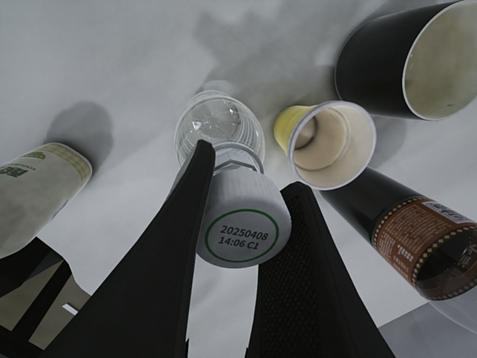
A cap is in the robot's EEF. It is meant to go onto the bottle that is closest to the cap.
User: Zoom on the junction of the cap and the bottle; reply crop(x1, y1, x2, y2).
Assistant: crop(160, 110, 310, 260)
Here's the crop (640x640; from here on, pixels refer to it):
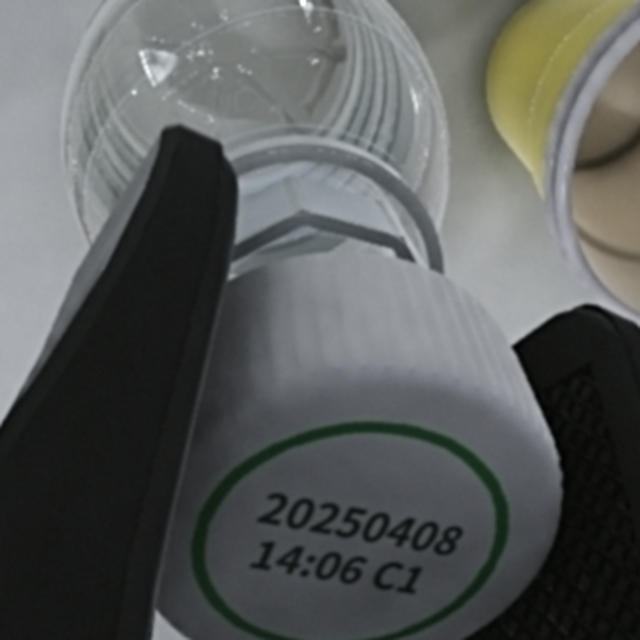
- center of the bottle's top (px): (314, 343)
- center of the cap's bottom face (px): (328, 414)
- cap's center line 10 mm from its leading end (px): (344, 502)
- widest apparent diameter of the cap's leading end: 386 px
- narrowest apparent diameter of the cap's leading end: 299 px
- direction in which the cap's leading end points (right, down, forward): [-0.12, -0.54, 0.84]
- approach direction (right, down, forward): [-0.15, -0.39, 0.91]
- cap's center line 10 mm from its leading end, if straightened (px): (348, 484)
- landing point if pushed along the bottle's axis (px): (307, 342)
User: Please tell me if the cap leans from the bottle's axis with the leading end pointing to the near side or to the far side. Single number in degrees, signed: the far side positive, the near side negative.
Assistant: -8
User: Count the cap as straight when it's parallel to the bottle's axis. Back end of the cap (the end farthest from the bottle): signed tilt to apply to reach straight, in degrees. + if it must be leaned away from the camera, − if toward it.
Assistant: -8°
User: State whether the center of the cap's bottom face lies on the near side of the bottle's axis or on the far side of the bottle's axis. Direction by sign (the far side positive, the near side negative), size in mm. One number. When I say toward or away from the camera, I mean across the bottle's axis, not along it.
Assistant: 0
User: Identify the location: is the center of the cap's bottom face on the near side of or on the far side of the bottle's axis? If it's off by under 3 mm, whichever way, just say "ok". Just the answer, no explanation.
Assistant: ok
